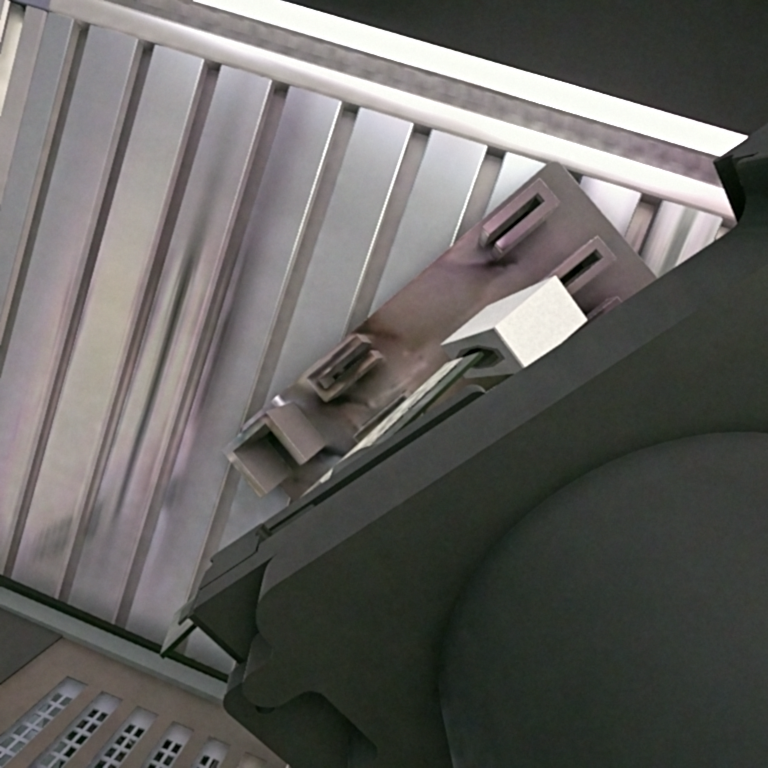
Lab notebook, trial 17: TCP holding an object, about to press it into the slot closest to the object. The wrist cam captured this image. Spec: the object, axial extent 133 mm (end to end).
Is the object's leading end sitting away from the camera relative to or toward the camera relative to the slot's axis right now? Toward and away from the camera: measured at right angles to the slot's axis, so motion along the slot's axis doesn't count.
toward
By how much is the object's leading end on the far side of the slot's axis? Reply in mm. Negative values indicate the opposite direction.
-14
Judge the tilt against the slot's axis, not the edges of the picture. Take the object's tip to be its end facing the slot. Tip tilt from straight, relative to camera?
6.4° away from the camera.
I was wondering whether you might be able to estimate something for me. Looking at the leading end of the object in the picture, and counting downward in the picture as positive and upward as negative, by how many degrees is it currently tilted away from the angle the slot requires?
-2.8°
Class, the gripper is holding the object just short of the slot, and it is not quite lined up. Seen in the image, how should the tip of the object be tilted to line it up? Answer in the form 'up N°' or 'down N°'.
down 2.8°
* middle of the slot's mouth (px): [476, 357]
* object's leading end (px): [462, 359]
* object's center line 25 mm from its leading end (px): [417, 402]
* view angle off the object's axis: 64.4°
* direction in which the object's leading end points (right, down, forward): [0.71, -0.64, 0.29]
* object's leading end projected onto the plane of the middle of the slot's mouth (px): [481, 343]
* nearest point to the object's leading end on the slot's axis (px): [458, 373]
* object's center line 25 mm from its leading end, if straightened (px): [413, 400]
